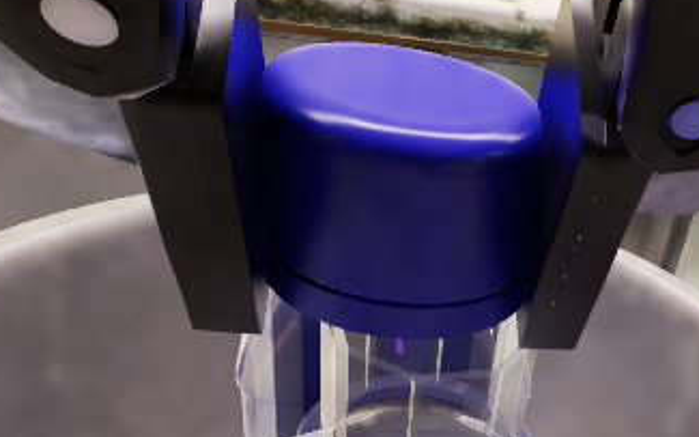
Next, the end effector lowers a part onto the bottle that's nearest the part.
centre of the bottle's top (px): (433, 318)
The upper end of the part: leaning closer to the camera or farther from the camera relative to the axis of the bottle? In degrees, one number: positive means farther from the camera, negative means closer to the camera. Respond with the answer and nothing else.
1
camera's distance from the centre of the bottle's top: 10.6 cm
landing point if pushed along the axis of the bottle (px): (399, 291)
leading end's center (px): (401, 266)
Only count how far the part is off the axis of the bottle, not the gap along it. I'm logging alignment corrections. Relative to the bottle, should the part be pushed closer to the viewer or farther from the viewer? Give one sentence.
It should be pushed closer to the viewer.
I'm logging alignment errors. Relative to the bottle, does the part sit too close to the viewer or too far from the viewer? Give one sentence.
It sits too far from the viewer.
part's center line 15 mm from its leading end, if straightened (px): (409, 151)
